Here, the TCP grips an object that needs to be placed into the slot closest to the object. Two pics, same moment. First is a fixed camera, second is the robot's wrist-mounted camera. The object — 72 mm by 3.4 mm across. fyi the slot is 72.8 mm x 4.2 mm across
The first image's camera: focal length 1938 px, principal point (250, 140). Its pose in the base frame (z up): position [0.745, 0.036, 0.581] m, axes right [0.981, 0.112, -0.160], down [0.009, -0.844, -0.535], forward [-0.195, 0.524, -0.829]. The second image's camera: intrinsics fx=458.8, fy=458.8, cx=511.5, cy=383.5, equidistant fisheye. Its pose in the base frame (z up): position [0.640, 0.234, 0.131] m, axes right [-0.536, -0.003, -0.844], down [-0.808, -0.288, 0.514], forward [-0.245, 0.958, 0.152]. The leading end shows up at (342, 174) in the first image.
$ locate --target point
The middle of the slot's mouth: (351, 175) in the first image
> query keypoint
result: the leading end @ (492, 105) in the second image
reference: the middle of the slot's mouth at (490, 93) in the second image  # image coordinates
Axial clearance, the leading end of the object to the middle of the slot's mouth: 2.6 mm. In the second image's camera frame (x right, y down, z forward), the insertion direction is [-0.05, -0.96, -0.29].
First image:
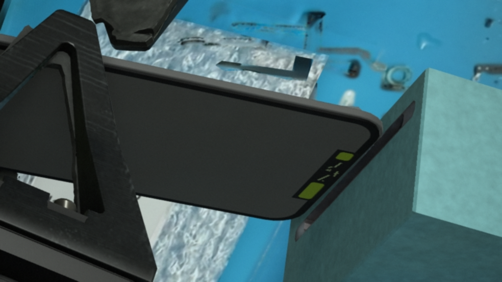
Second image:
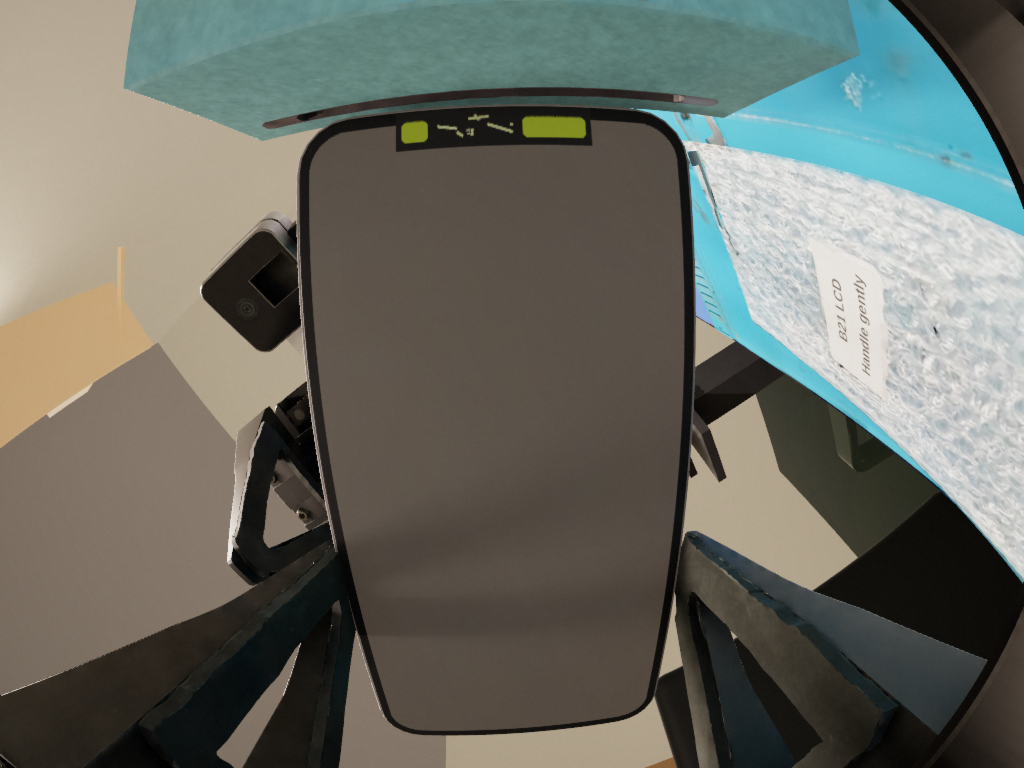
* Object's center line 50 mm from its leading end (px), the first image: (173, 140)
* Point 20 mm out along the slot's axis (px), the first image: (285, 156)
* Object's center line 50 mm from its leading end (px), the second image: (503, 381)
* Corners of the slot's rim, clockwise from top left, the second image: (293, 116), (687, 96), (679, 102), (302, 121)
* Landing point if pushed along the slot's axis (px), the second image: (491, 92)
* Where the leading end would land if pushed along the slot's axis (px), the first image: (350, 176)
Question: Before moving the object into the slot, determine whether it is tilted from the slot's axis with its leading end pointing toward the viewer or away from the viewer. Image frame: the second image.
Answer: Away
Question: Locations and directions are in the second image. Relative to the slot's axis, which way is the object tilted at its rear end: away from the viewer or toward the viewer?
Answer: Toward
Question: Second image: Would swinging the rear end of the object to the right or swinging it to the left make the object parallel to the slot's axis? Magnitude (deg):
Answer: Right, 1 deg
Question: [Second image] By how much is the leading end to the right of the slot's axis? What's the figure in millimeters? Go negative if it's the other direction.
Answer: 0.3
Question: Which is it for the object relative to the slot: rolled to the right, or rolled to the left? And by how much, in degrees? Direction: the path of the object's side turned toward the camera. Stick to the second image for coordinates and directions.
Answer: Right, 1 deg
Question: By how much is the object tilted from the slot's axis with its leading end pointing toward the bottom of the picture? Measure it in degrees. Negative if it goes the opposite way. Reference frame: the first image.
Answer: -5
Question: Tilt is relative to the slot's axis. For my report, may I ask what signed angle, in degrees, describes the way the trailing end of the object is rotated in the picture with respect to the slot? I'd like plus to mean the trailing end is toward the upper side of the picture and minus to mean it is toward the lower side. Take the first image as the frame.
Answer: -5°
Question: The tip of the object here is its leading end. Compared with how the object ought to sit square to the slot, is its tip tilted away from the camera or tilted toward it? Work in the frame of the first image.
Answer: Away from the camera
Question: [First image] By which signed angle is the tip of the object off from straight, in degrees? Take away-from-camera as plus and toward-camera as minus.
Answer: +4°
